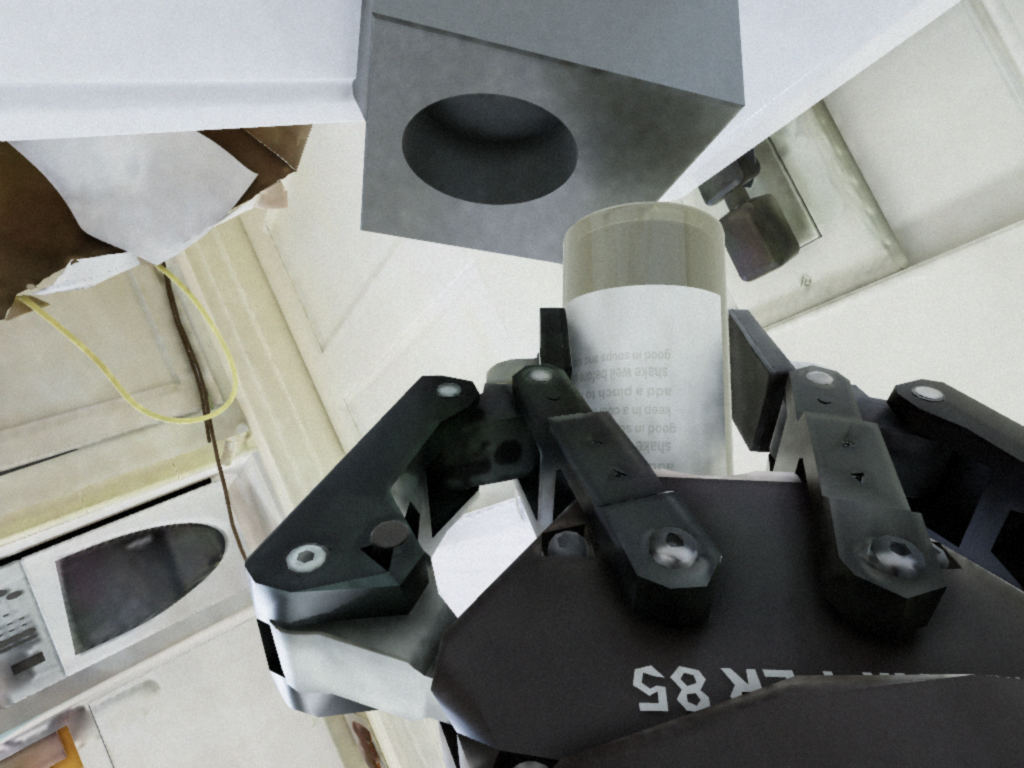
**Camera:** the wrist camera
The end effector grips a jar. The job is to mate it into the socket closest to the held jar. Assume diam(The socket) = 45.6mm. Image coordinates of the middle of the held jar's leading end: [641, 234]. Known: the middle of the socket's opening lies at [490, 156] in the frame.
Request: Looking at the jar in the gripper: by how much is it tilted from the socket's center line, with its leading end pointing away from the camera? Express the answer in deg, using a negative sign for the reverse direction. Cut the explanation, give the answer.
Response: -6

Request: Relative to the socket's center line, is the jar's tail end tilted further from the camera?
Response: Yes

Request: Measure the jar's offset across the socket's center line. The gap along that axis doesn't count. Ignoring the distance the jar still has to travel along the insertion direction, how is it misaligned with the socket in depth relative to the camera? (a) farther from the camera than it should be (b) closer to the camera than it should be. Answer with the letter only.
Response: a

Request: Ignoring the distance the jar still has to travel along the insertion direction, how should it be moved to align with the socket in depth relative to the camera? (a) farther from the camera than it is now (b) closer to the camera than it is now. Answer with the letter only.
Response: b

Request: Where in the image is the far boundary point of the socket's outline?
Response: [498, 204]

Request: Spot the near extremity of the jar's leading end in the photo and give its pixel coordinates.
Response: [653, 197]

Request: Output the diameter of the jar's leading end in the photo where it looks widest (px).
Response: 158

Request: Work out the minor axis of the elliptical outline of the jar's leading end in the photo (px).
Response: 63

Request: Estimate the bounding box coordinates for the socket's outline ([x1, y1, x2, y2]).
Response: [402, 93, 577, 204]

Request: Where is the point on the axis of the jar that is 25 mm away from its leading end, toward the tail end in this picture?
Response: [642, 321]

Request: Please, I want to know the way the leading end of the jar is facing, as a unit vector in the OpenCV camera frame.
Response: [0.02, -0.98, 0.17]

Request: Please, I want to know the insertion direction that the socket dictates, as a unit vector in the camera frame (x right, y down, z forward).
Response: [0.05, -0.96, 0.27]

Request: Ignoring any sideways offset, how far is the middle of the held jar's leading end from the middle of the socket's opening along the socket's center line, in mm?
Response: 13.0 mm

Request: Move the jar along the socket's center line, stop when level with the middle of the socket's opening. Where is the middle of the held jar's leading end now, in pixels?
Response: [641, 192]
